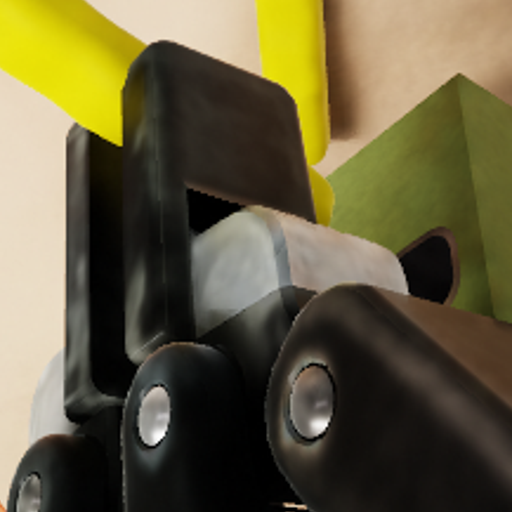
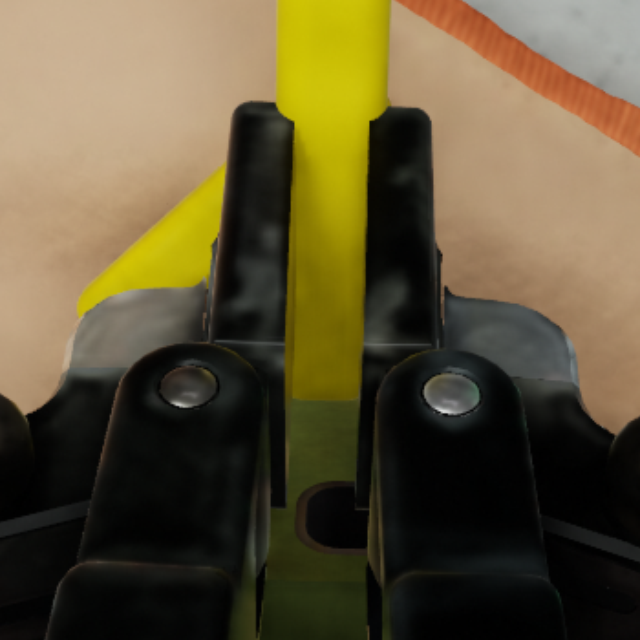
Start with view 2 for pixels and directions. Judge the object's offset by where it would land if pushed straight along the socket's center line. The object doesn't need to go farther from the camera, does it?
No, it doesn't.

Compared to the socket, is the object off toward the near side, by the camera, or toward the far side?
Toward the far side, 4.1 mm.

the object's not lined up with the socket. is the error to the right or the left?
to the left

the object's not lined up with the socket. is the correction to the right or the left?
to the right

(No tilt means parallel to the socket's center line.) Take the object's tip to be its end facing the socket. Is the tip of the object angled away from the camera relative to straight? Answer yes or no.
no

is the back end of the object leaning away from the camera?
yes

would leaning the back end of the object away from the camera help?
no
